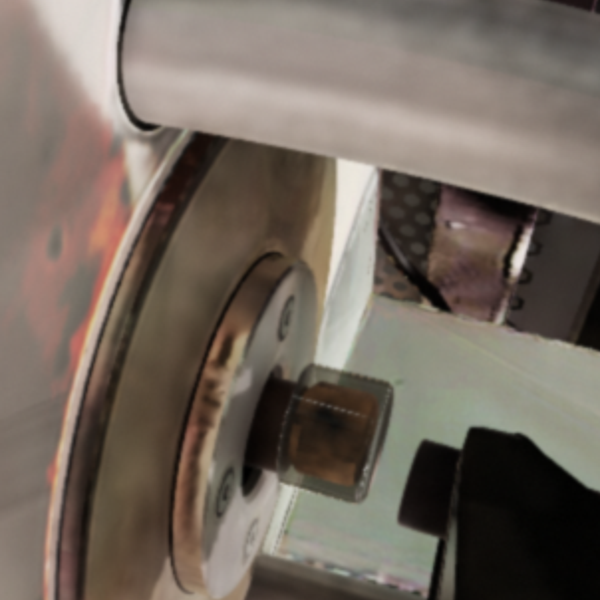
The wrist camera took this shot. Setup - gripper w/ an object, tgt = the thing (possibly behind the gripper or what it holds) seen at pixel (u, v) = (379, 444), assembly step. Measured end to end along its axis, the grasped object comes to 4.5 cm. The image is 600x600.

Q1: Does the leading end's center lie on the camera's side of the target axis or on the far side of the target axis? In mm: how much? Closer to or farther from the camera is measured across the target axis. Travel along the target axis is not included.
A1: Hard to tell from this view: probably between 9 mm to the camera's side and 9 mm to the far side. I'd look again from closer, or from another side.
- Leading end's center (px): x=409, y=481
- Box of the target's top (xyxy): [362, 384, 395, 505]
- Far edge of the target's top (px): x=383, y=447
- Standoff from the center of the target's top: 7 mm
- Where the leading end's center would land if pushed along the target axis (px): x=373, y=472
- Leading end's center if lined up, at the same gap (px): x=415, y=454
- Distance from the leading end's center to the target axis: 6 mm
